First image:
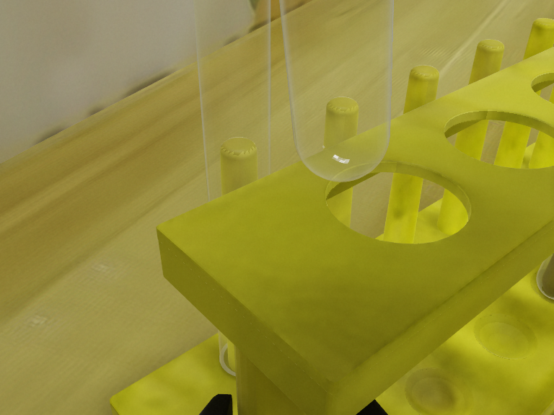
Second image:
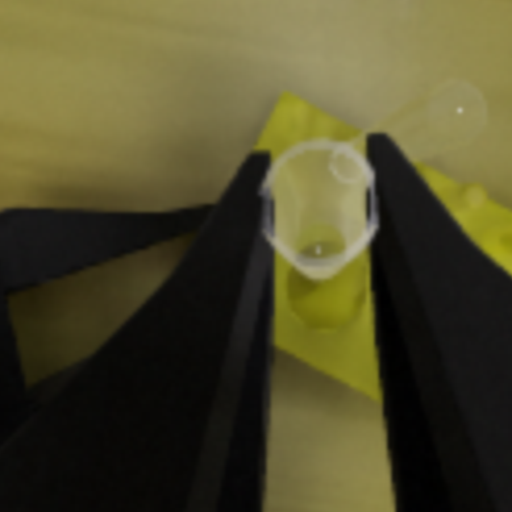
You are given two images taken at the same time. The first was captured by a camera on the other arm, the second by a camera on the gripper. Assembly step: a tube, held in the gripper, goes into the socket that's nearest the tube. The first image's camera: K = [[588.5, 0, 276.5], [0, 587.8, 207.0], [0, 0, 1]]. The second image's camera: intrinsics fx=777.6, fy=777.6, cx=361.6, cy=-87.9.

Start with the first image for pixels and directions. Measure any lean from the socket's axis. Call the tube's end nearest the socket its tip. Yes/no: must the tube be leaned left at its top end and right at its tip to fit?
no

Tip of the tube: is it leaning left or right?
Right.

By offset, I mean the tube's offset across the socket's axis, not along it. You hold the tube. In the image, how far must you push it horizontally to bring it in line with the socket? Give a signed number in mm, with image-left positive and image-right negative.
-8.9 mm

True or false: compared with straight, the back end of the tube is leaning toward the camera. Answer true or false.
true
